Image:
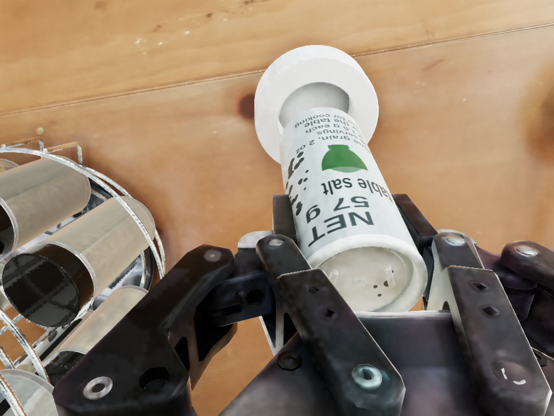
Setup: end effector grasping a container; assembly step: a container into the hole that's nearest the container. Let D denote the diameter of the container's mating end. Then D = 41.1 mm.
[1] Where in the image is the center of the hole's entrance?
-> [316, 120]
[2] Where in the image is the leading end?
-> [320, 144]
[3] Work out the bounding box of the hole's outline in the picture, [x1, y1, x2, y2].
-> [278, 81, 355, 154]
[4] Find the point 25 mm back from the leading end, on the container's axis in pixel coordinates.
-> [327, 171]
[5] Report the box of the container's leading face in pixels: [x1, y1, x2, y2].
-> [279, 106, 361, 179]
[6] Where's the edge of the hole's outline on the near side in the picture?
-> [306, 83]
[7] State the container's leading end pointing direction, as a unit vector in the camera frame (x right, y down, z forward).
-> [-0.05, -0.60, 0.80]
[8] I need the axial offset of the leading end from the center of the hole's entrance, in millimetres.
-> 28.3
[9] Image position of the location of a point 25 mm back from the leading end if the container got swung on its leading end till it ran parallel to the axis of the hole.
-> [327, 171]
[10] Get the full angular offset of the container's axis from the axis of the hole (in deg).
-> 0
